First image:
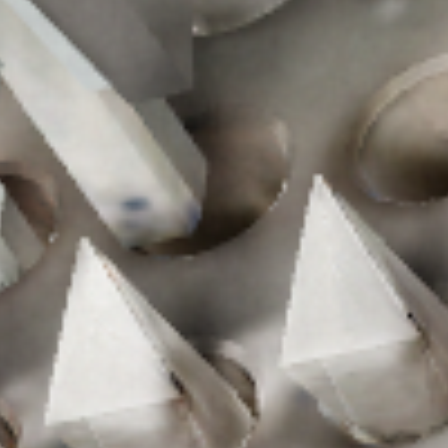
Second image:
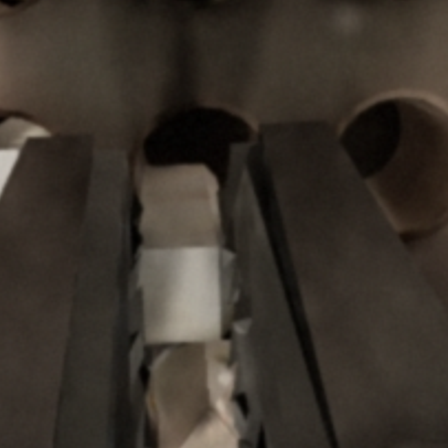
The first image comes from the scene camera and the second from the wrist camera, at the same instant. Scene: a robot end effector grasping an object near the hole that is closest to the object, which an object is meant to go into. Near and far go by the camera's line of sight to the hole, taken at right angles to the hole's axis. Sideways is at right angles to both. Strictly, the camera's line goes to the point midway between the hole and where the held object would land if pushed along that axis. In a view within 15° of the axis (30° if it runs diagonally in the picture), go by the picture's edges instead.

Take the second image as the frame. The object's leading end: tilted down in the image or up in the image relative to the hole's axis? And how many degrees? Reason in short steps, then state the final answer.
Leading end at (181, 199)
20 mm back along its center line: (184, 265)
If it were straight, that would be at (185, 250)
The difference has a component of 14.9 px down in the image
At about 14.6 px/mm, that's 14.9 / 14.6 = 1.0 mm
Its rear end leans asin(1.0 / 20) = 3° that way, so its leading end points up in the image
Final answer: Up, 3°

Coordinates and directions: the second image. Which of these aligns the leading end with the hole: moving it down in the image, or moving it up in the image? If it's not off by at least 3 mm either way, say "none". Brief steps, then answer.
Leading end at (181, 199), hole at (203, 177)
Gap along the axis ≈ 0.3 mm
Pushed straight in, it lands at (181, 199)
Its miss has a component of 21.1 px down in the image
Scale that way ≈ 11.62 px/mm
Offset = 21.1 / 11.62 = 1.8 mm
Final answer: none

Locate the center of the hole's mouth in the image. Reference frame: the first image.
(202, 182)

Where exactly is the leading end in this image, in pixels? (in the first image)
(169, 204)

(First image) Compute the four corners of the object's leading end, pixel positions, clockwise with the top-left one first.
(133, 179), (215, 160), (207, 230), (124, 249)

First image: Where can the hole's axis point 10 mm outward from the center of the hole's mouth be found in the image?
(139, 81)

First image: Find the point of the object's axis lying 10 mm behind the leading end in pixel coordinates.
(104, 109)

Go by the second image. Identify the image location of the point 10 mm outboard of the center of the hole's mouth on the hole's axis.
(208, 197)

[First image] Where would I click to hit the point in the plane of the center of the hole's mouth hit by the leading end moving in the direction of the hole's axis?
(171, 207)
